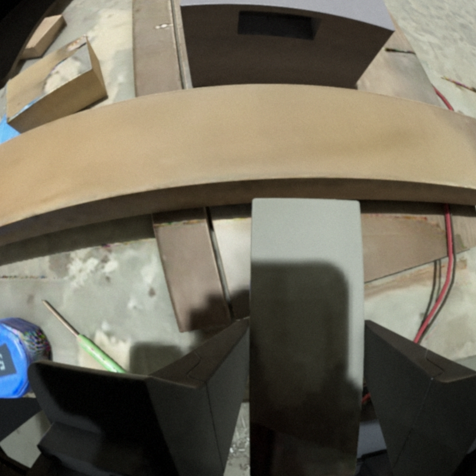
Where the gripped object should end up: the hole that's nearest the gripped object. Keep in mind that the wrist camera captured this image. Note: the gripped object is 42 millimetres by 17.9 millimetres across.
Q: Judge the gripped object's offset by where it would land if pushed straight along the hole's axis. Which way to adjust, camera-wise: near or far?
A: Near.

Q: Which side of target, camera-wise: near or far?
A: Far.

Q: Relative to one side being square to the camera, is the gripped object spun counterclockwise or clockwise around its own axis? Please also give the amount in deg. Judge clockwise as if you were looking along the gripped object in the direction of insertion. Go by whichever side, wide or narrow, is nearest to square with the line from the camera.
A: 5° clockwise

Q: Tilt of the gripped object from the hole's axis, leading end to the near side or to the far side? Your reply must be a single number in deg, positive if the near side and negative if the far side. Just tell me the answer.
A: -9

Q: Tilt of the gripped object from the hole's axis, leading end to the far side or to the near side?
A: Far side

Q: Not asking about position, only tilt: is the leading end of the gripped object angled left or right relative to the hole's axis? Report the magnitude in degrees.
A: 1° right

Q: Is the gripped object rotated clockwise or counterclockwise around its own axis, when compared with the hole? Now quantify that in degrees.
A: 10° counterclockwise

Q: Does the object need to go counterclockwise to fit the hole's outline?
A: No

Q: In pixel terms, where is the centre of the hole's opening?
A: (278, 24)

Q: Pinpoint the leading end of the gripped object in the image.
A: (304, 206)

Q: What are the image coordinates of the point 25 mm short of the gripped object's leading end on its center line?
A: (305, 265)

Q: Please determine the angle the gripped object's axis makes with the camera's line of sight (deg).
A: 68

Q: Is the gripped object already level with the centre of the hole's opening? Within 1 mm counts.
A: No

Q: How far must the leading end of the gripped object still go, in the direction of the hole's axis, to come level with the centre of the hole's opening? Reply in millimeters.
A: 106 mm

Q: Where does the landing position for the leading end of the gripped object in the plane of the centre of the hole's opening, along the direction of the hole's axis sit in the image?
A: (291, 29)
